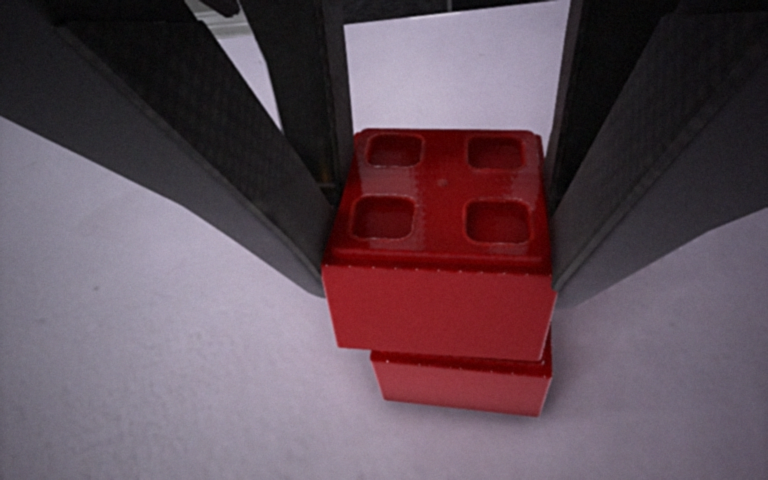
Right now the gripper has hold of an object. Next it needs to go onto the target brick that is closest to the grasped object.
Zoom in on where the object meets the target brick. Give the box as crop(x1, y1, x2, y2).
crop(230, 60, 620, 450)
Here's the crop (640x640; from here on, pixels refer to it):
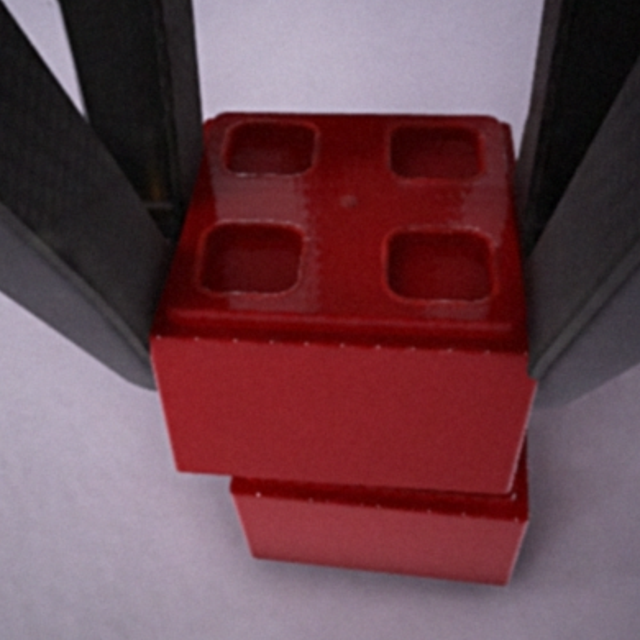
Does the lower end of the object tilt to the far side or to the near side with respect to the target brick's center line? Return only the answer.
near side
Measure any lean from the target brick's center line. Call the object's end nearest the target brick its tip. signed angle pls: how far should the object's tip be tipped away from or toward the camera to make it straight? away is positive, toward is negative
+8.0°
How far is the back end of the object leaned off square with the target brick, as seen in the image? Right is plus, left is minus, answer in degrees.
2.9°
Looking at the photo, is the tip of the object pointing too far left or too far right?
It's pointing too far left.
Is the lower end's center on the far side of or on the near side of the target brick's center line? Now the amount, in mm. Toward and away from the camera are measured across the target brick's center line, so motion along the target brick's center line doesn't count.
near side, 2.5 mm
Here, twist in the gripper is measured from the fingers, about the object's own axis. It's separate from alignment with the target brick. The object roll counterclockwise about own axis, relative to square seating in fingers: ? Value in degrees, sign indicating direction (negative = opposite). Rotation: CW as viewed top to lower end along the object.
2.3
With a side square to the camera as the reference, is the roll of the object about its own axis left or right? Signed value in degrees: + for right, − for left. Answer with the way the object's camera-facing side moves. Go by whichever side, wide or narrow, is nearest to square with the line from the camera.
-1.9
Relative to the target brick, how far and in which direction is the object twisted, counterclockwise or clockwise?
It's twisted 3.0° counterclockwise.
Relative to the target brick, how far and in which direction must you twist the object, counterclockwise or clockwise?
Twist it 3.0° clockwise.
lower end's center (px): [345, 357]
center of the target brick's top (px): [383, 370]
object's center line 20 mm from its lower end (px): [348, 209]
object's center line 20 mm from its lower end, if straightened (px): [336, 231]
